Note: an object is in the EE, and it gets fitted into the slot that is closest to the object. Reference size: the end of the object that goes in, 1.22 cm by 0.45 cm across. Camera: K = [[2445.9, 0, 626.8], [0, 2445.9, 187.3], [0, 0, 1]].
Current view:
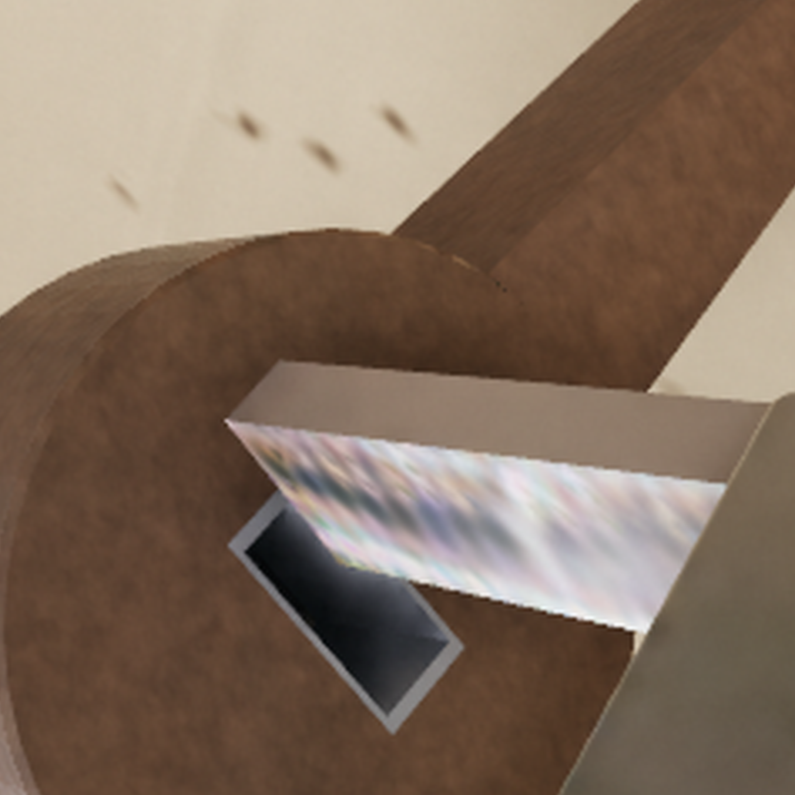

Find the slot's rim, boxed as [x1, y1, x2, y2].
[243, 476, 450, 717]

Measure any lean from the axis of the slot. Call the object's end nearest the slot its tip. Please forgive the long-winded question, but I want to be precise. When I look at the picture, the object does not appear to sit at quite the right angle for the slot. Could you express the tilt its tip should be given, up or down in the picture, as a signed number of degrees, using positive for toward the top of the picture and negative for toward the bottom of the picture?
-3.7°

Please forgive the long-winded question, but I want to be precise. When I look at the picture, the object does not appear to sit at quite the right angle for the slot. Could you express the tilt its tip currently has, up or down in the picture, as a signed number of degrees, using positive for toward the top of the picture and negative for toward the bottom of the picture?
+3.7°

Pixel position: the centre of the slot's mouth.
[349, 597]

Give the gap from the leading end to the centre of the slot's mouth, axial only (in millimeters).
2.5 mm

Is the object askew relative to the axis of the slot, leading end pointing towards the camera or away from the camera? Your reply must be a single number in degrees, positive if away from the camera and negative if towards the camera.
-2.8

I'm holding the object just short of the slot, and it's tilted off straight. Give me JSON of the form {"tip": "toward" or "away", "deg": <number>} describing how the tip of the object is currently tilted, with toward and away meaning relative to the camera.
{"tip": "toward", "deg": 2.8}

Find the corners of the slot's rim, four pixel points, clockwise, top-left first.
[311, 476], [450, 640], [387, 717], [243, 552]

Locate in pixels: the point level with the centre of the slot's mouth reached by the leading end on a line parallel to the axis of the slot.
[280, 461]

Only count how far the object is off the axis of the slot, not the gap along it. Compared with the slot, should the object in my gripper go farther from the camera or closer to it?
It should go farther from the camera.

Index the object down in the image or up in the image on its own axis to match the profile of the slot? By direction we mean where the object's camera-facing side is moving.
up

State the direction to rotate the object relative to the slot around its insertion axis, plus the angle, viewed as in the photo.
clockwise, 2.4°

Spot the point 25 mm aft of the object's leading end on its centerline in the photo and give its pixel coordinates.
[578, 509]

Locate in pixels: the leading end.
[302, 462]

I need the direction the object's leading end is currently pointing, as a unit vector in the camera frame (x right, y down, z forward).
[-0.63, 0.00, 0.78]
